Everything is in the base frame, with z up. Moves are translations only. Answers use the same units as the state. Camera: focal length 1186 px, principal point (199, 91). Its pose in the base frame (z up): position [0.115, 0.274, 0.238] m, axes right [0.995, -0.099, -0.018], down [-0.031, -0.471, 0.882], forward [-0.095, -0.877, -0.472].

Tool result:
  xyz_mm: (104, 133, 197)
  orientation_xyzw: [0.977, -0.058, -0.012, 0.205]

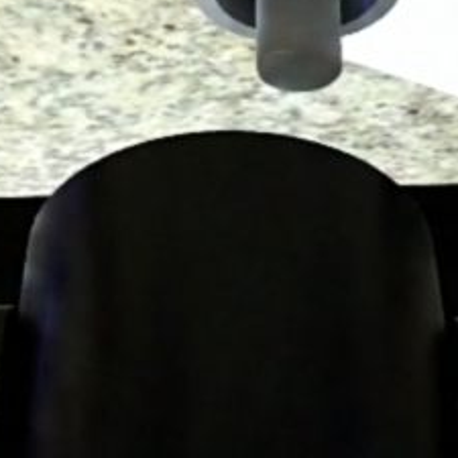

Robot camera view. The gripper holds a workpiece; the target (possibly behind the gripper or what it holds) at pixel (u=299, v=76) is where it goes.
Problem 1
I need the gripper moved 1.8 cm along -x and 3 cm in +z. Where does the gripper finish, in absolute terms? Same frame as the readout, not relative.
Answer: (86, 133, 227)

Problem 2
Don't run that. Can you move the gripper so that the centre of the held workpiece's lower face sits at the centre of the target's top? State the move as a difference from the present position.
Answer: (9, -1, -28)
